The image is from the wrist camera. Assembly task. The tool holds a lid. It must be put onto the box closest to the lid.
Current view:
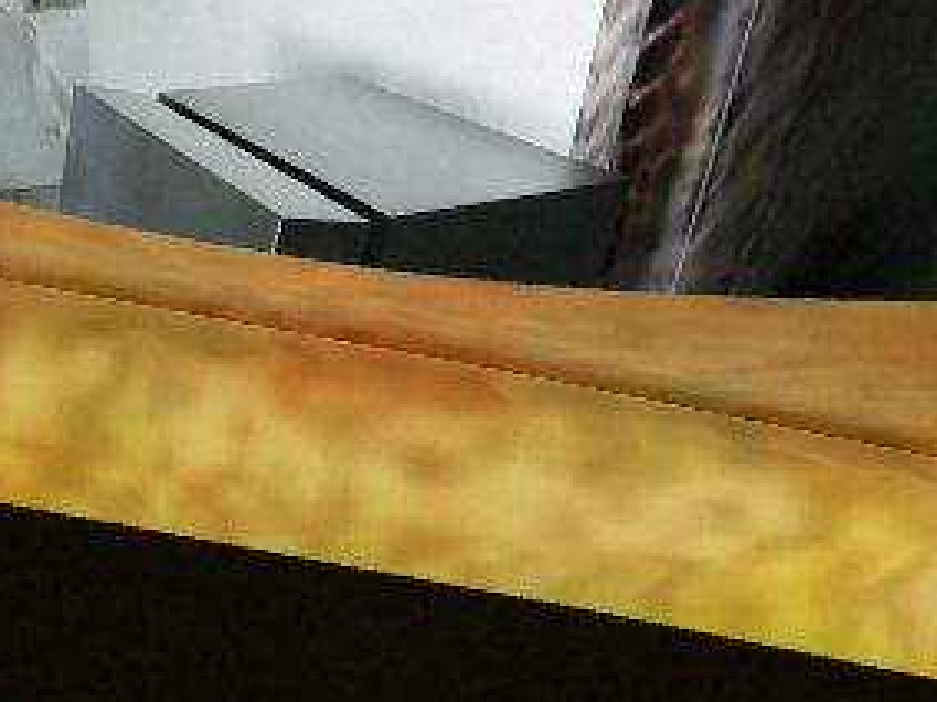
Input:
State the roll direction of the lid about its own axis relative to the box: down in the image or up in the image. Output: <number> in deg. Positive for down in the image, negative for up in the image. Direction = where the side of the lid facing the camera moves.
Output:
+0.4

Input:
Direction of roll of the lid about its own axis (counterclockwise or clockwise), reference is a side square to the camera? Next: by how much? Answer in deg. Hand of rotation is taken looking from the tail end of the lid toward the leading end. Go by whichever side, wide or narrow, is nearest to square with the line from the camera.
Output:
Clockwise, 26.7 deg

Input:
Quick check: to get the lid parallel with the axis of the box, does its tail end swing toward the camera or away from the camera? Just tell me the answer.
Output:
Away

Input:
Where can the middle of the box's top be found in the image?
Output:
[235, 350]

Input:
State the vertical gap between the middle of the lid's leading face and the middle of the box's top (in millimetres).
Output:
13.2 mm

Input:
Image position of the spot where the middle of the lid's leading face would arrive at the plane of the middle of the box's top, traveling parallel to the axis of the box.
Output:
[232, 346]
